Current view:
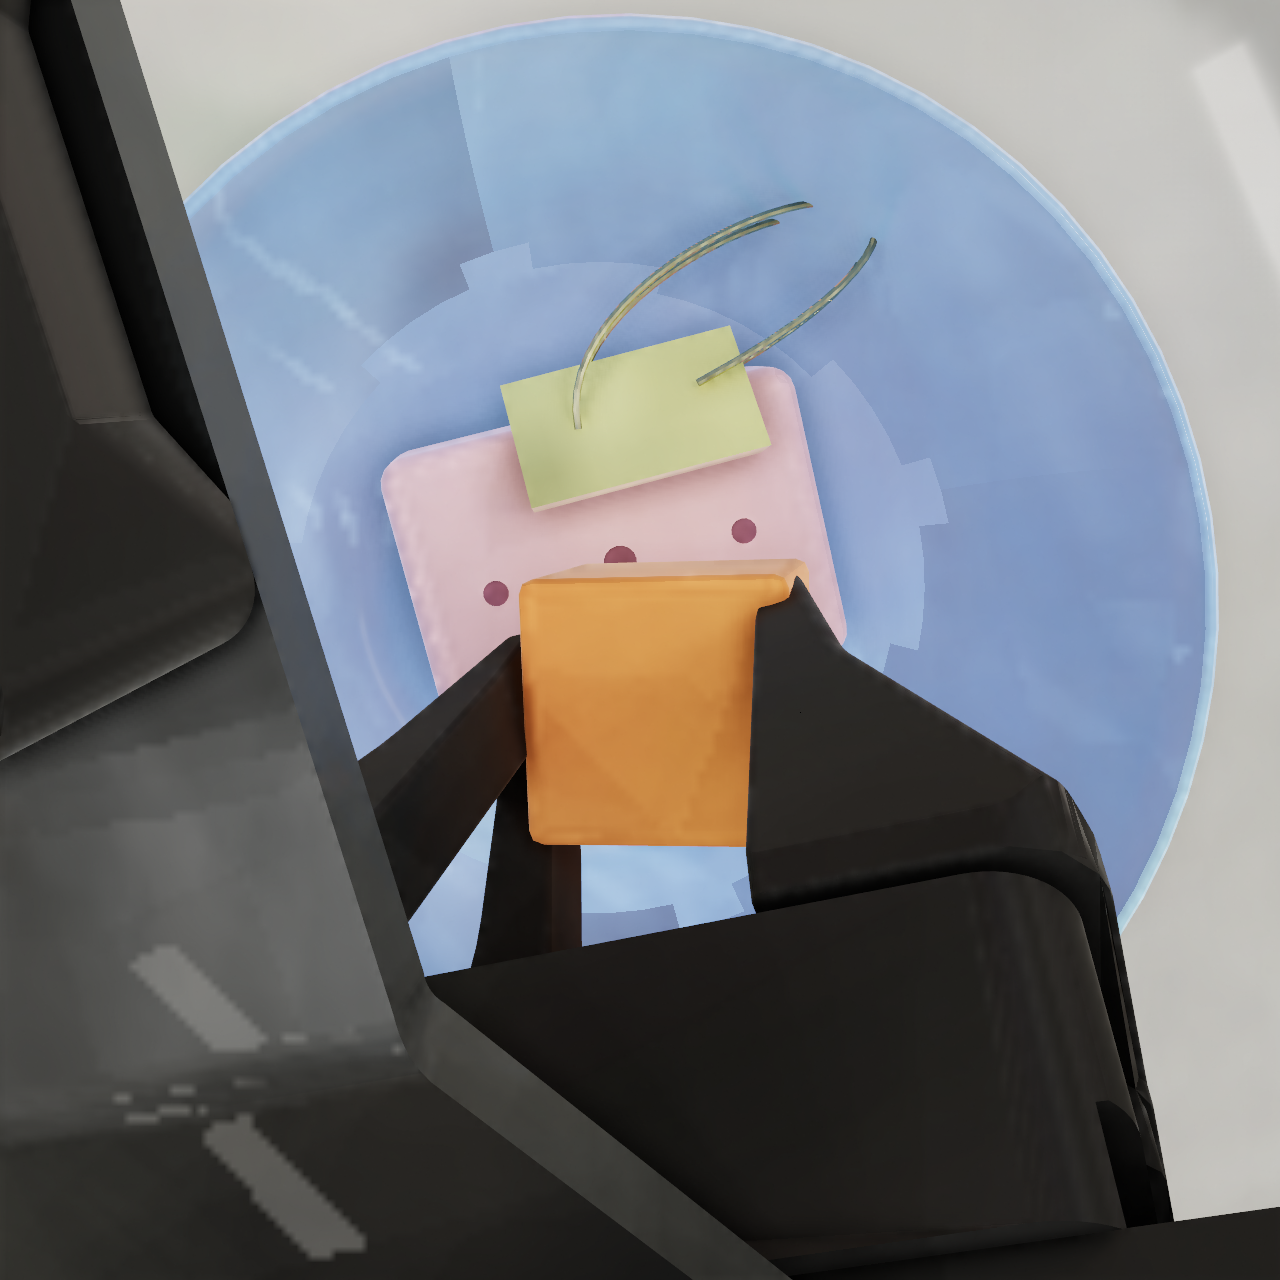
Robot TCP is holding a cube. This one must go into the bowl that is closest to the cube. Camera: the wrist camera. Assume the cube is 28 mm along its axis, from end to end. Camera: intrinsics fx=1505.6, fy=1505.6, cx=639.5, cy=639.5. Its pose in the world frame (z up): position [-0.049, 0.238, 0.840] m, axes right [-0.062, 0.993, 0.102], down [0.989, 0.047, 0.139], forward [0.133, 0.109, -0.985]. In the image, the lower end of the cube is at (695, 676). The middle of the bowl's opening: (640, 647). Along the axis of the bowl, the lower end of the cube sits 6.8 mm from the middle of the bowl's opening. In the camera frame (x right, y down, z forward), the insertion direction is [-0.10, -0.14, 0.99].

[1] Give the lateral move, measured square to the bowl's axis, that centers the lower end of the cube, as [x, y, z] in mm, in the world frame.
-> [-2.2, -6.0, 0.0]

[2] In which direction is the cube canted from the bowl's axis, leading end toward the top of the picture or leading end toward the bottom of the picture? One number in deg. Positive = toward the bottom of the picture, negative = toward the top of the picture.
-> 1.3

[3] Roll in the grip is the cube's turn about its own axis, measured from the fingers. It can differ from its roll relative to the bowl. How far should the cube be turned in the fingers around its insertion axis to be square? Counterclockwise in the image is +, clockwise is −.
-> 12.1°

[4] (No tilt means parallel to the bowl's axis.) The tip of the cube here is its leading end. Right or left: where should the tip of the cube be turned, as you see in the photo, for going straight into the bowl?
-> left

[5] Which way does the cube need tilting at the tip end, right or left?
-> Left

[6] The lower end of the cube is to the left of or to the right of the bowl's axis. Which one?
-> right

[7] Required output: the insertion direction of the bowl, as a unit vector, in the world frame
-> [0.00, 0.00, -1.00]

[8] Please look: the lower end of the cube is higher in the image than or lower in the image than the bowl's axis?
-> lower

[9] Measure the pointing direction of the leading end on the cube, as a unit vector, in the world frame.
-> [0.00, 0.29, -0.96]

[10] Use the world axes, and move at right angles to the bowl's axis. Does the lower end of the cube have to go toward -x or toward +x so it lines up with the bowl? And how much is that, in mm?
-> 2 mm -x

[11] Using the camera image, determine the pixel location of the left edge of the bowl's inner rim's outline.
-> (29, 656)

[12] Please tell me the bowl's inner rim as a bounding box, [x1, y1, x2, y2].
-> [30, 33, 1202, 1201]

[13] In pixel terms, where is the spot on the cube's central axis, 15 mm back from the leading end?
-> (674, 696)

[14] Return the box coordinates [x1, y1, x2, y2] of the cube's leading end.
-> [577, 557, 815, 792]

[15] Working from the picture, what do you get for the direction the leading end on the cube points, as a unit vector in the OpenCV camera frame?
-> [0.19, -0.11, 0.97]

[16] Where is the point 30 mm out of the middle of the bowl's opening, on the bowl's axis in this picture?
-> (670, 689)

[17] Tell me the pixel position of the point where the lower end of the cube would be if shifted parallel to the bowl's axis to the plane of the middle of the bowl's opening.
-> (687, 667)
